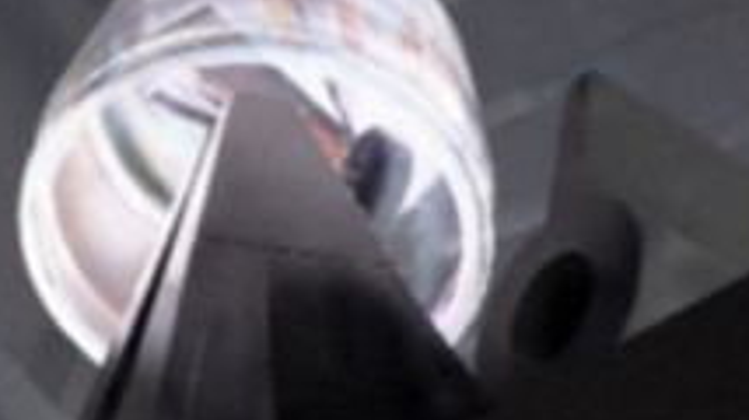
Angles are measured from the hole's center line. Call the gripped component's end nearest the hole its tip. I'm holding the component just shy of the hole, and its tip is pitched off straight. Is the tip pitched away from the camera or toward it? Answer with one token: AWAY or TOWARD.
AWAY
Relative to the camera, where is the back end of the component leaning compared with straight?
Toward the camera
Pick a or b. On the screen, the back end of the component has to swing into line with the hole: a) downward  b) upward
b
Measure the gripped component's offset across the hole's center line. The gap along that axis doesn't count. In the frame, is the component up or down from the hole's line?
It's up from the line in the frame.
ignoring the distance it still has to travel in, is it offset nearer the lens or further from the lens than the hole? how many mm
further from the lens, 8.8 mm
